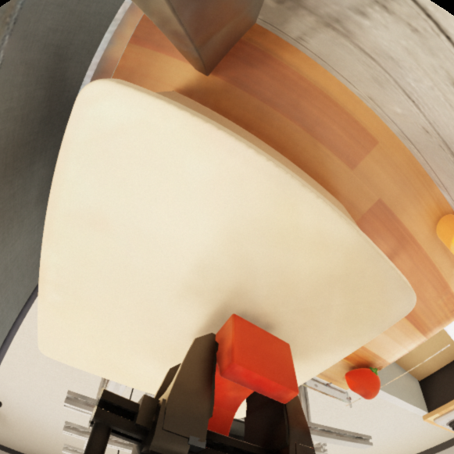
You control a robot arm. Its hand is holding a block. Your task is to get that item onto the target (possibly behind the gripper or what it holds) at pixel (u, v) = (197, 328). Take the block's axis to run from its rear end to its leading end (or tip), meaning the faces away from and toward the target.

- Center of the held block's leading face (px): (224, 369)
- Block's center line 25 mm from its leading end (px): (222, 412)
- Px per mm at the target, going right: 2.2
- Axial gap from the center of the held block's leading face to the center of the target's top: 9 mm
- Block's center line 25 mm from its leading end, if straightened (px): (222, 417)
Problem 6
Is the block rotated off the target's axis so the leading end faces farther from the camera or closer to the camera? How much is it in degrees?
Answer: Farther, 10°
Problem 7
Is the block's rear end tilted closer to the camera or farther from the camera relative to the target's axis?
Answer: Closer
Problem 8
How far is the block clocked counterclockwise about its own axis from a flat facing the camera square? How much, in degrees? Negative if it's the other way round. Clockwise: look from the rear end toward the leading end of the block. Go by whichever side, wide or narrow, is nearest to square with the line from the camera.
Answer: -31
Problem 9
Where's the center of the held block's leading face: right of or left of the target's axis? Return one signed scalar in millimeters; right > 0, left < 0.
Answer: 14
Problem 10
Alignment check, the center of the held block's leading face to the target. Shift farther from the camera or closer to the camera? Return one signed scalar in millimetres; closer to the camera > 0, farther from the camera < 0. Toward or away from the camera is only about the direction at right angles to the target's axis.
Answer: 18
